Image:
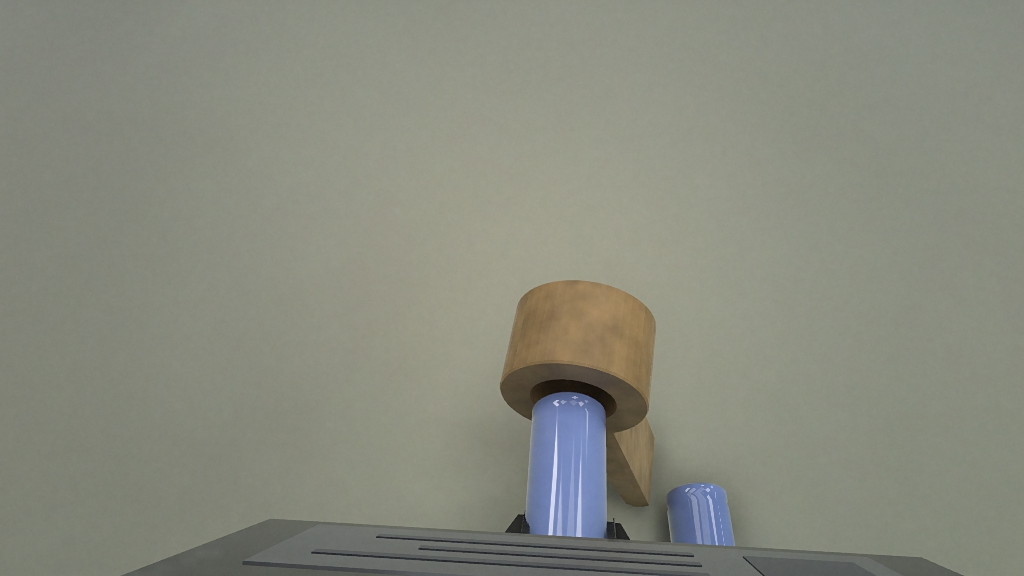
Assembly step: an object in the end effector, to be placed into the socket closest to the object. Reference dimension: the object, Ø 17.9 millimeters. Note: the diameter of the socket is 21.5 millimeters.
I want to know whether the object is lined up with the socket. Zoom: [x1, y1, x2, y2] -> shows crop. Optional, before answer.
[410, 310, 670, 570]
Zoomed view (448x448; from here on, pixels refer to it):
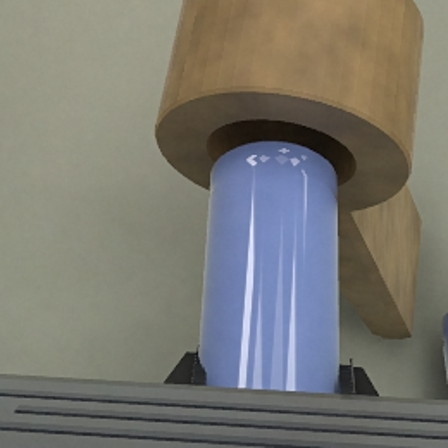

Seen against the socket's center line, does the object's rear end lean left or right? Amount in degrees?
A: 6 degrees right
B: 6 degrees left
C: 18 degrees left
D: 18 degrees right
A

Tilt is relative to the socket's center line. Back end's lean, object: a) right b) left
a

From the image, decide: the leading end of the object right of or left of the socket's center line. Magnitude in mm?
0.6 mm left

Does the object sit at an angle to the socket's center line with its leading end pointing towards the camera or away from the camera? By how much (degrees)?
8 degrees away

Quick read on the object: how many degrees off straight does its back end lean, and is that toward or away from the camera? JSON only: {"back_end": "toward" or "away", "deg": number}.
{"back_end": "toward", "deg": 8}

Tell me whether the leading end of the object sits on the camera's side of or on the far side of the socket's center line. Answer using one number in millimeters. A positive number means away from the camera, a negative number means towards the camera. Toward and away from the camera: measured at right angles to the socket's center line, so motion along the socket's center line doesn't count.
1.7

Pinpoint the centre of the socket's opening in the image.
(280, 157)

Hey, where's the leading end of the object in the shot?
(273, 173)

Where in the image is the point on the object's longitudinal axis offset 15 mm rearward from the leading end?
(271, 266)

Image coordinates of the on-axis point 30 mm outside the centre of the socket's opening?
(248, 363)

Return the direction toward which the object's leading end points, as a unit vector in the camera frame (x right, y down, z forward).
[0.08, -0.73, 0.67]

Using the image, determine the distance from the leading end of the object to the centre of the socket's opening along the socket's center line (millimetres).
1.8

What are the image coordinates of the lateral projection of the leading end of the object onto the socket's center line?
(278, 168)

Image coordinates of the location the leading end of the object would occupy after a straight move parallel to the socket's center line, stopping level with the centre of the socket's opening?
(275, 161)
